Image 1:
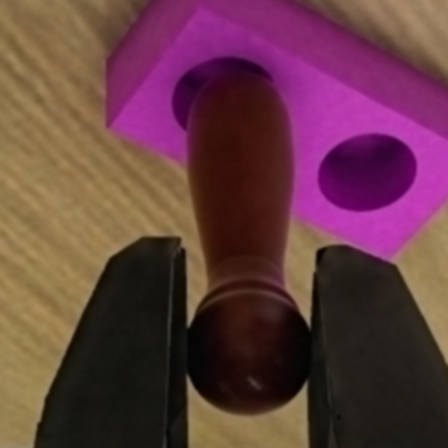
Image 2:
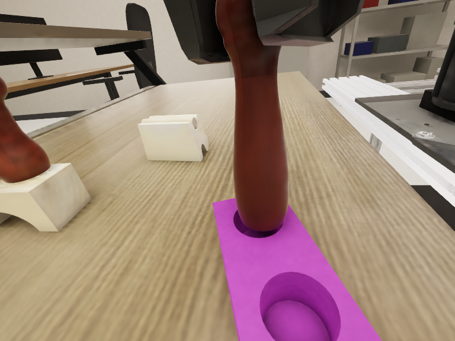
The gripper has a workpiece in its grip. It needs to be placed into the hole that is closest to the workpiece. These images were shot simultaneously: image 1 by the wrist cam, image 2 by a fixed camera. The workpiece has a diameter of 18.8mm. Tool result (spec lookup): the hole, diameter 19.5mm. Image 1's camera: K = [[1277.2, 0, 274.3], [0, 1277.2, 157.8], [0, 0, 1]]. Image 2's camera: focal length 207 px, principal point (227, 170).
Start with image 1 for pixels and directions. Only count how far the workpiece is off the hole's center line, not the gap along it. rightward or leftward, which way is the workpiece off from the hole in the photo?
rightward

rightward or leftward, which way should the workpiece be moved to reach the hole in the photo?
leftward

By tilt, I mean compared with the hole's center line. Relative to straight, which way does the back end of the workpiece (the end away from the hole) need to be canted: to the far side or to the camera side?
Far side

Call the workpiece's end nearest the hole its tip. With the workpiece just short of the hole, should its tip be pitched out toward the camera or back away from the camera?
Out toward the camera

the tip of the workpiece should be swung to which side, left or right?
left

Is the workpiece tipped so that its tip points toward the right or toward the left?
Its tip points toward the right.
